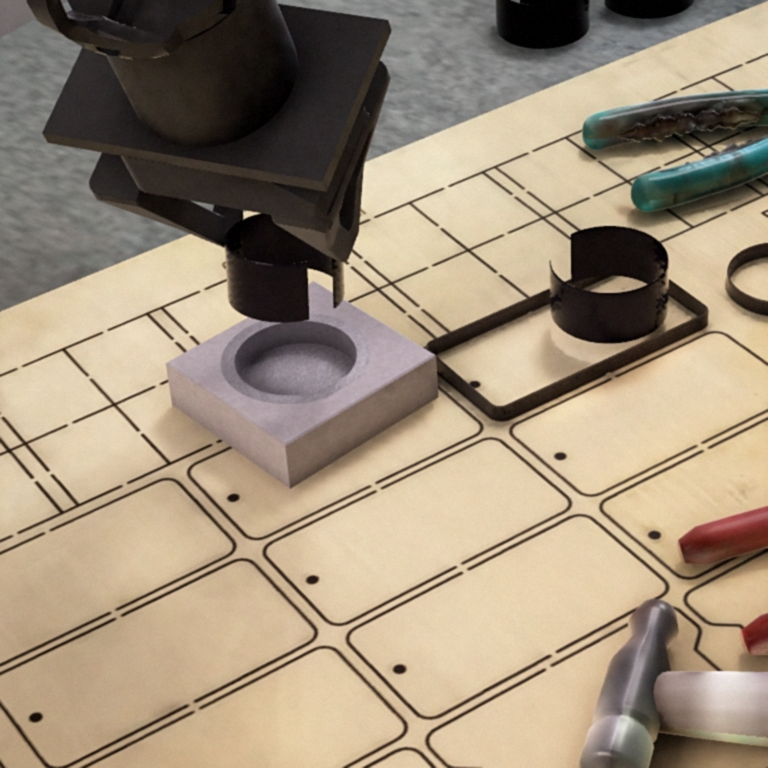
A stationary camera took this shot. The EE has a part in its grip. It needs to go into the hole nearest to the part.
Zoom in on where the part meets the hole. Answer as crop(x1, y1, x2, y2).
crop(130, 180, 390, 440)
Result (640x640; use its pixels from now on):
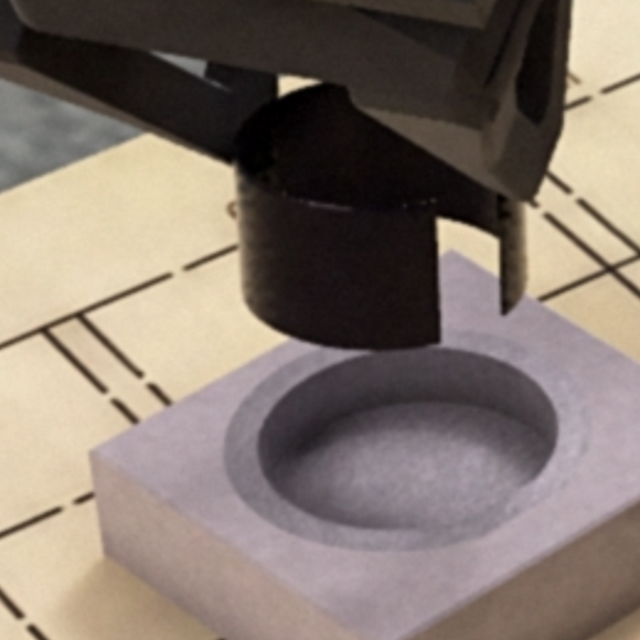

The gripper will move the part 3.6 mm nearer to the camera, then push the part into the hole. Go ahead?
No. Tilt the part's tail end 3 degrees to the left and 6 degrees nearer to the camera, pivoting on its leading end. Then make that move, and push it straight in.

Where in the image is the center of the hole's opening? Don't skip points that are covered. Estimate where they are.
x=407, y=436

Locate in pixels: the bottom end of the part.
x=384, y=280

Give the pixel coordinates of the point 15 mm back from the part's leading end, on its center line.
x=380, y=192

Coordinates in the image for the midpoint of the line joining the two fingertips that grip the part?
x=396, y=148

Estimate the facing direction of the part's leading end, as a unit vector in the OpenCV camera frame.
[0.01, 0.86, 0.52]

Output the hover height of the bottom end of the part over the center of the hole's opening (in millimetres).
27.2

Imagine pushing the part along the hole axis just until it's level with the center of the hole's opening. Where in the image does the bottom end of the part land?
x=400, y=423
